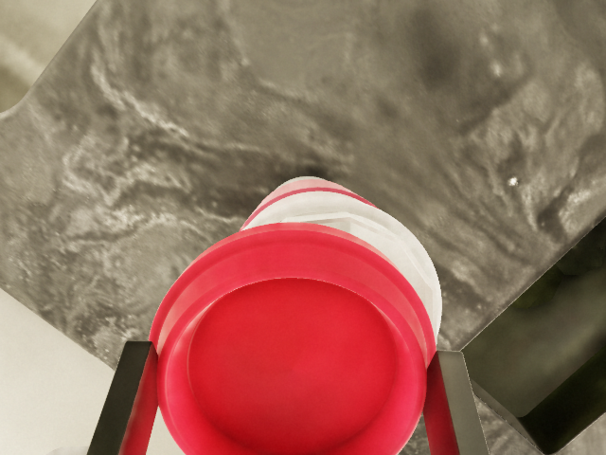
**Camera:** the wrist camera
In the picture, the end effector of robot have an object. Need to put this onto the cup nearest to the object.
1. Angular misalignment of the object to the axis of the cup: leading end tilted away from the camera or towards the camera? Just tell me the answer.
towards
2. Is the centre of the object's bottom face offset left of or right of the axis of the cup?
left
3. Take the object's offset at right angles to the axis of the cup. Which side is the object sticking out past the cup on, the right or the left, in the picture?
left
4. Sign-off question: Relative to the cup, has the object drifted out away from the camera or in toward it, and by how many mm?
Out away from the camera, 2.5 mm
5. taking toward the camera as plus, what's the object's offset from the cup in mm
-2.5 mm
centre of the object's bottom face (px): [292, 349]
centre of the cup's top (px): [327, 327]
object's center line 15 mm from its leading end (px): [292, 377]
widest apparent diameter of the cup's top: 224 px
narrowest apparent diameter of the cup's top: 204 px
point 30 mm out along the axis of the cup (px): [335, 375]
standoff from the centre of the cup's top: 8.9 mm
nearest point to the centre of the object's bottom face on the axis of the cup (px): [329, 339]
